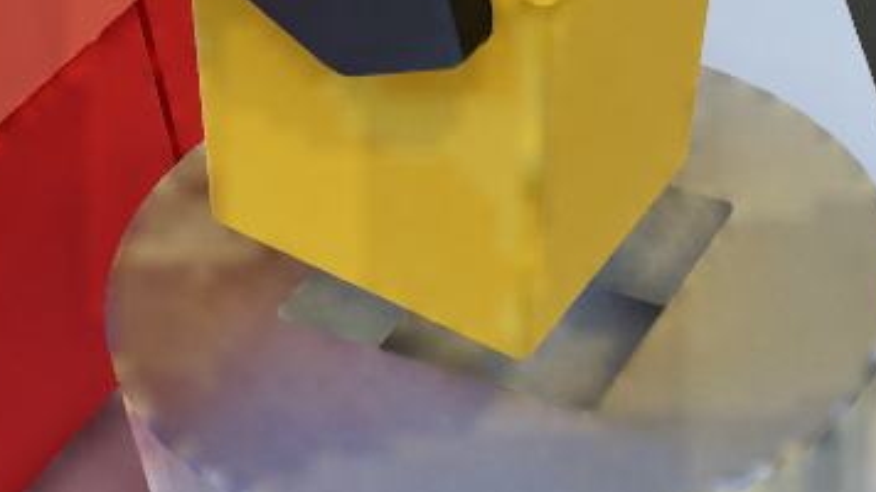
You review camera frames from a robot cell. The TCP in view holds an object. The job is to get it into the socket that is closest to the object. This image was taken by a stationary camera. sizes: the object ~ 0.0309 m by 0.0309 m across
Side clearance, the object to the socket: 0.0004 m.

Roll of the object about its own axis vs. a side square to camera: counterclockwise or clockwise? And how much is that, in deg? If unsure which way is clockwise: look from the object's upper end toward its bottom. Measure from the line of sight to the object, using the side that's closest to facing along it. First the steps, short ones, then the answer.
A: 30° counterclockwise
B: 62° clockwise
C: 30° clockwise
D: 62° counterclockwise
Across its bottom, its midline runs from [308, 119] to [612, 256]
Square to the camera, that would run from [279, 176] to [632, 197]
So it's rolled about 30° clockwise
Final answer: C
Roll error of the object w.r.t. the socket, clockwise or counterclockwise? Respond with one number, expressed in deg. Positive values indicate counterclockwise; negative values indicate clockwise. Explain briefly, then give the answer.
Across its bottom, its midline runs from [308, 119] to [612, 256]
Matched to the socket, that would run from [304, 123] to [615, 252]
So it's rolled about 2° clockwise
Final answer: -2
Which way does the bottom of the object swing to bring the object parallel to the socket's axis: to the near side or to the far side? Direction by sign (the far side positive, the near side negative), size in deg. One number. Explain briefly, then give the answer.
If it were straight, the object would be seen about 52° from end-on
It's seen about 46° from end-on
Its upper end leans 52 - 46 = 6° to the near side, so its bottom points to the far side
Final answer: -6
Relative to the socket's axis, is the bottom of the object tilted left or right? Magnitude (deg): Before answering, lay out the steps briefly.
Bottom at [459, 187]
10 mm back along its center line: [461, 102]
If it were straight, that would be at [447, 94]
The difference has a component of 13.6 px right
At about 11.87 px/mm, that's 13.6 / 11.87 = 1.1 mm
Its upper end leans asin(1.1 / 10) = 6° that way, so its bottom points left
Final answer: Left, 6°
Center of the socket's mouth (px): [513, 257]
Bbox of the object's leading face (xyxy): [206, 29, 691, 366]
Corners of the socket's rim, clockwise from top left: [445, 123], [738, 204], [591, 413], [271, 315]
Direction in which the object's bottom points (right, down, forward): [-0.19, 0.62, 0.76]
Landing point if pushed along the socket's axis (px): [469, 267]
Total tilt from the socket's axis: 9°
